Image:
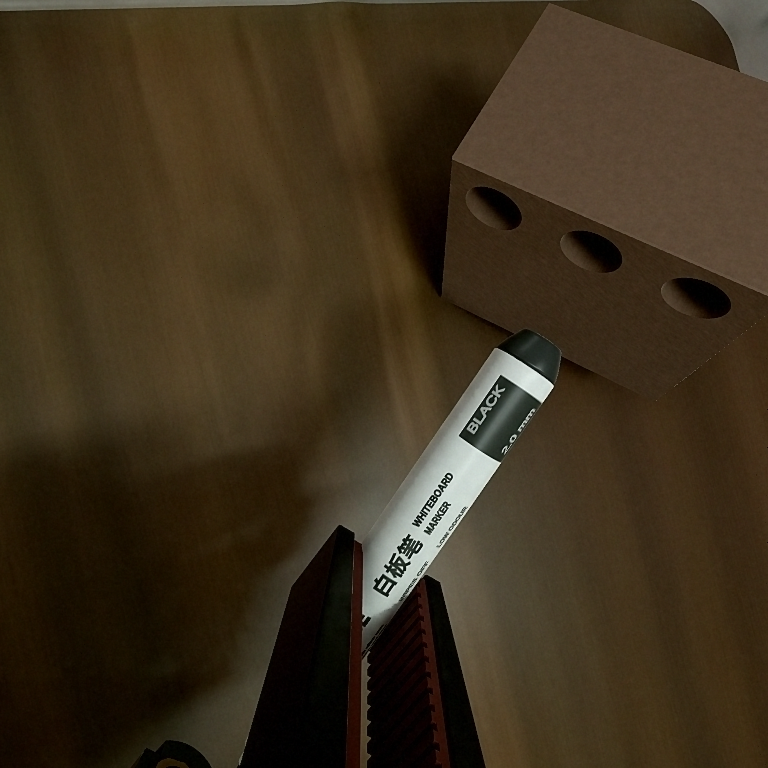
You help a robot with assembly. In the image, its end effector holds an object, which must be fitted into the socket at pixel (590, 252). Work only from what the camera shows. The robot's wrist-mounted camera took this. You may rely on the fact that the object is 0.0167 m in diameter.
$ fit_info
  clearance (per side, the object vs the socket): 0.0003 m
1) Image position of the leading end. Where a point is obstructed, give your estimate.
[543, 339]
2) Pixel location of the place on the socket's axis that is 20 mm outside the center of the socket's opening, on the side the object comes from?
[559, 311]
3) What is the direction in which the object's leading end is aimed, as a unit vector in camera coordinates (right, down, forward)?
[0.55, -0.83, -0.08]
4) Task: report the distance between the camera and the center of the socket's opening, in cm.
18.0 cm
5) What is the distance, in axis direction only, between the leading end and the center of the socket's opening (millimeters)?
35.3 mm
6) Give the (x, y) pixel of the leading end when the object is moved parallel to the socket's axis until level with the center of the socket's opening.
[603, 225]
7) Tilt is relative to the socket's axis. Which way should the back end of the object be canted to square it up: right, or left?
It should be canted right.
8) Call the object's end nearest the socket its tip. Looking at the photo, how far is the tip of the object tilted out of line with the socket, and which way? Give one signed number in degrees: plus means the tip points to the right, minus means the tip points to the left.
7°
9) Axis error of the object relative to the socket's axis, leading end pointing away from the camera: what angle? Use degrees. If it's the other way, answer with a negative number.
-18
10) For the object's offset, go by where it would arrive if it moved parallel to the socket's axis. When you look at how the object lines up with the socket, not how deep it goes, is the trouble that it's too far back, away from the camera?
No
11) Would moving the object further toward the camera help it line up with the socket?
No
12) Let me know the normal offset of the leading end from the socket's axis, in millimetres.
13.3 mm
